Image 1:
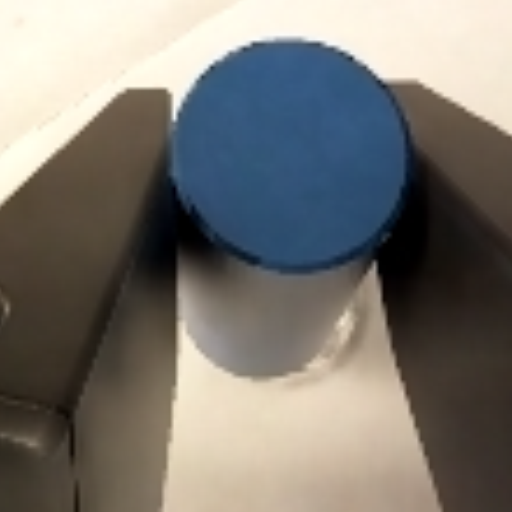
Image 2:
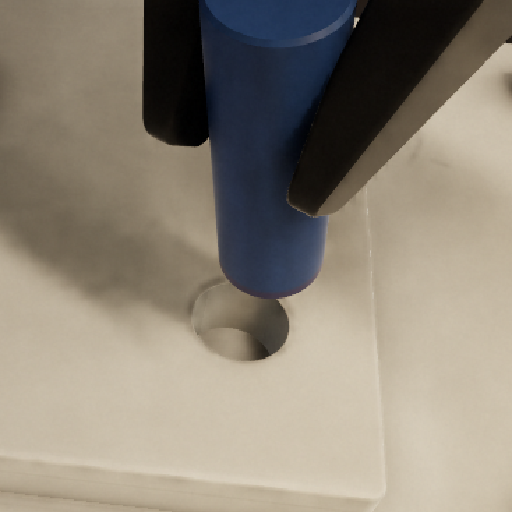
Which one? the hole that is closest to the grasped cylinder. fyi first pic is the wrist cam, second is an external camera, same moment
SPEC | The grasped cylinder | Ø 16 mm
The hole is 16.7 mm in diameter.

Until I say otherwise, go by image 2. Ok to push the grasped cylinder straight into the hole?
No. Tilt the grasped cylinder's tail end 8° to the right and 11° away from the viewer, pivoting on its leading end. Shift the grasped cylinder 1.9 mm to the left and 1.5 mm away from the viewer. Then guide it straight in.
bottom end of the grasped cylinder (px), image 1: (258, 295)
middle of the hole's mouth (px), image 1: (281, 294)
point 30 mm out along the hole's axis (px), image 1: (282, 307)
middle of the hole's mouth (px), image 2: (240, 320)
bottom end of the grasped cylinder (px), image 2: (271, 255)
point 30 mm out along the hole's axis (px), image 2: (274, 195)
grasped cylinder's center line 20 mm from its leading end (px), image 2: (273, 171)
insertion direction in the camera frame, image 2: [-0.15, 0.58, 0.80]
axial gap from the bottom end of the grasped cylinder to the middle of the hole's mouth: 19.3 mm
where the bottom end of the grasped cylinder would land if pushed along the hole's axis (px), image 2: (249, 329)
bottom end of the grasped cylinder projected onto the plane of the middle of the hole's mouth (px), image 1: (261, 288)
